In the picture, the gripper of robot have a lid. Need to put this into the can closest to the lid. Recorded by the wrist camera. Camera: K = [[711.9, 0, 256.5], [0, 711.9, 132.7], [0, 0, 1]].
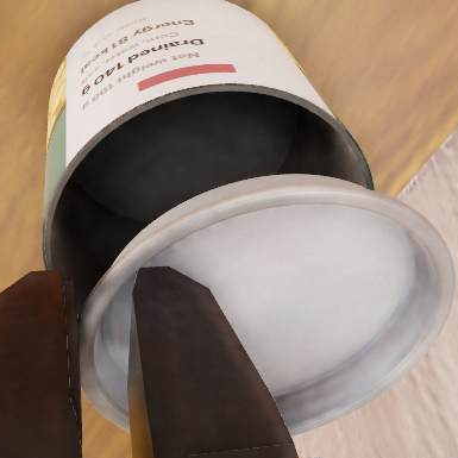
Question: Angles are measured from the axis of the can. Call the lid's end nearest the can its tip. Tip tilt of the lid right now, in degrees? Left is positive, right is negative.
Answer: -2°

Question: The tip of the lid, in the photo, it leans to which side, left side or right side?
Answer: right

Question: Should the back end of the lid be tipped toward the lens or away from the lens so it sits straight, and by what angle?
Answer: Toward the lens, 8°

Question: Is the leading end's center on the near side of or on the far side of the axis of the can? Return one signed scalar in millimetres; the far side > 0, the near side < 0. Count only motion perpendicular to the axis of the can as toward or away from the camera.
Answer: 6.1

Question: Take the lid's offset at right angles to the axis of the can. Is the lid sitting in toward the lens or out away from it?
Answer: out
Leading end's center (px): (262,299)
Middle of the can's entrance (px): (217,237)
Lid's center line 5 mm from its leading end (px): (268,321)
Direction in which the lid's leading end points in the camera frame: [-0.22, -0.59, 0.78]
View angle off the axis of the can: 38°
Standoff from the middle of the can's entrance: 13.7 mm
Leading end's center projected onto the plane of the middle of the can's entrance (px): (245,253)
